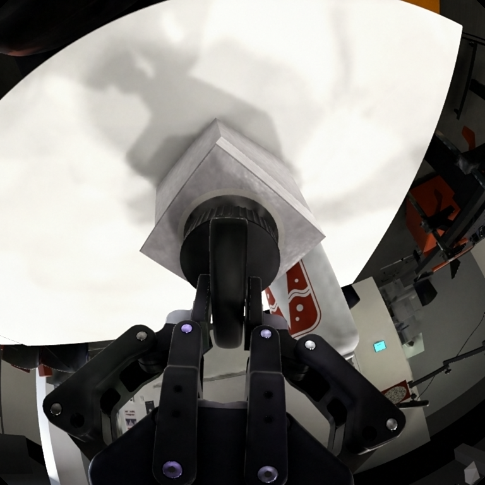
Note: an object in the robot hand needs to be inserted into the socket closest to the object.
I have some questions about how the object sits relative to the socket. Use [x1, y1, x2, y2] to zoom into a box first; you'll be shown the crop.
[150, 160, 340, 350]
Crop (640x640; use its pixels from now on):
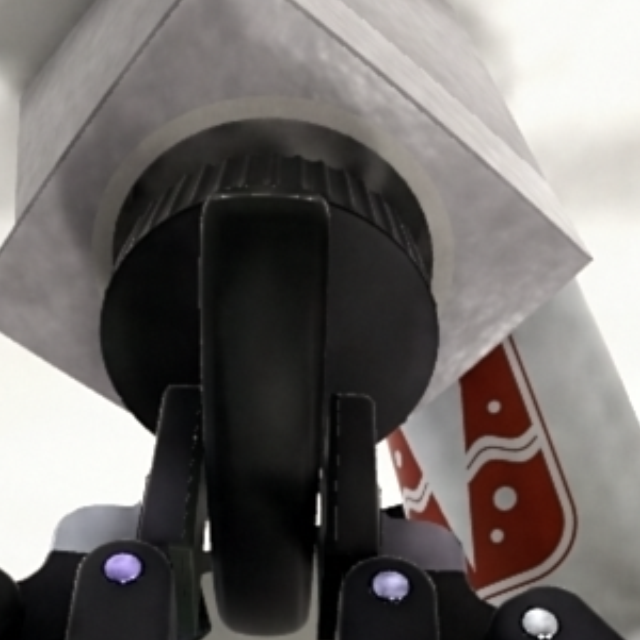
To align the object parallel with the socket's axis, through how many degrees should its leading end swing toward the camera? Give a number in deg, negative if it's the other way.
3
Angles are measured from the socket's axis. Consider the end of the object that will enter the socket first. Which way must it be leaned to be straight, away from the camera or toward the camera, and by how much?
Toward the camera, 3°
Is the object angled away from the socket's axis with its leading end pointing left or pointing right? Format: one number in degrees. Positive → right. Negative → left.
-1
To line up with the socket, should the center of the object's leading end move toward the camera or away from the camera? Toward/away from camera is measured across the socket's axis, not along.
toward
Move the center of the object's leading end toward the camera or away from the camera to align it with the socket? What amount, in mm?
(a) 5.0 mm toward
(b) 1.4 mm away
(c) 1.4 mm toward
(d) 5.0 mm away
a
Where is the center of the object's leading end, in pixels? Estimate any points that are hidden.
(270, 295)
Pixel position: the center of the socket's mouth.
(271, 270)
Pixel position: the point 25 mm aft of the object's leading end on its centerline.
(268, 359)
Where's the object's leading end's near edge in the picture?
(282, 152)
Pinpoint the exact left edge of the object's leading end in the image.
(120, 284)
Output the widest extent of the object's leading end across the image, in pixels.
302
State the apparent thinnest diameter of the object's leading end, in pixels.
261
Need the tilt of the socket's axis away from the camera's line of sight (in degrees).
31
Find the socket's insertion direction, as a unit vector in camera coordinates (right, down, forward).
[0.00, -0.53, 0.85]
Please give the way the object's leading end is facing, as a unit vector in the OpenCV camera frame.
[-0.02, -0.48, 0.88]
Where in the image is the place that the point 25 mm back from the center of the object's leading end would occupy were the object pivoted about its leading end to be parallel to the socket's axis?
(265, 364)
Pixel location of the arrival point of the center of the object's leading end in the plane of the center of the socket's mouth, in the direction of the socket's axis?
(271, 289)
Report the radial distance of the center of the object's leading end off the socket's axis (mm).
5.0
